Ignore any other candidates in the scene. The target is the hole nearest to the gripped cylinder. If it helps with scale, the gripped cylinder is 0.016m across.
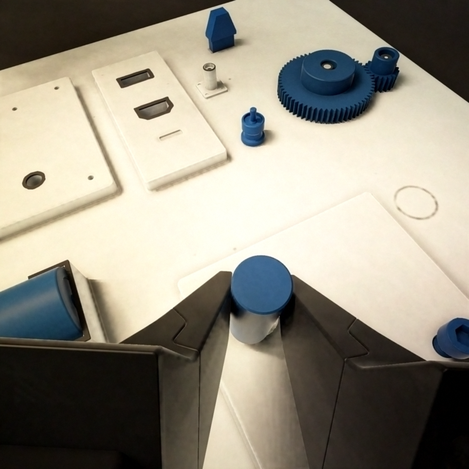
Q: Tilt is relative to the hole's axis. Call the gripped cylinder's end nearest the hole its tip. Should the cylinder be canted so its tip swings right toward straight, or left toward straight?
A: Right
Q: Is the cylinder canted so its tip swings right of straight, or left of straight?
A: Left
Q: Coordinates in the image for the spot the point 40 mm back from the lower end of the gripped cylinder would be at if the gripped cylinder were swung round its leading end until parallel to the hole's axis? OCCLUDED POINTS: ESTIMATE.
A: (249, 281)
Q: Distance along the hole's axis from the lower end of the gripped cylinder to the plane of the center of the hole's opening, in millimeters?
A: 8 mm
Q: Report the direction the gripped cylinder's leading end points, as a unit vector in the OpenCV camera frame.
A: [-0.03, 0.44, 0.90]
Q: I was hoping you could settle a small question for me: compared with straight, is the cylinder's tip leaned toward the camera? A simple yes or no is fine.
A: No
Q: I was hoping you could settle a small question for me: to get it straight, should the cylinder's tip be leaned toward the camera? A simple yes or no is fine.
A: Yes
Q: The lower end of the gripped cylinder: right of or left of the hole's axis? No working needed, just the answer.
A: Left
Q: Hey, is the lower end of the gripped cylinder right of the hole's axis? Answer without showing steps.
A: No
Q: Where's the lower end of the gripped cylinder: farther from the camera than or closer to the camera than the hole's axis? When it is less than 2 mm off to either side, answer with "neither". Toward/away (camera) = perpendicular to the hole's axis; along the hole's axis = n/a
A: Closer
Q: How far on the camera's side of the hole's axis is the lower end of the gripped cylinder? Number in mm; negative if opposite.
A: +5
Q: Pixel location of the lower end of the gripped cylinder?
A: (249, 322)
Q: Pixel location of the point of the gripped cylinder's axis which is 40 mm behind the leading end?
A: (259, 293)
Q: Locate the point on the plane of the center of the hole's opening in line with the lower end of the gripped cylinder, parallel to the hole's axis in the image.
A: (249, 328)
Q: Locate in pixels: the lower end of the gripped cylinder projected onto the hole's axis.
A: (258, 310)
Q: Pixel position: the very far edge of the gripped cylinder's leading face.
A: (250, 302)
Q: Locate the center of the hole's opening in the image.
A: (257, 316)
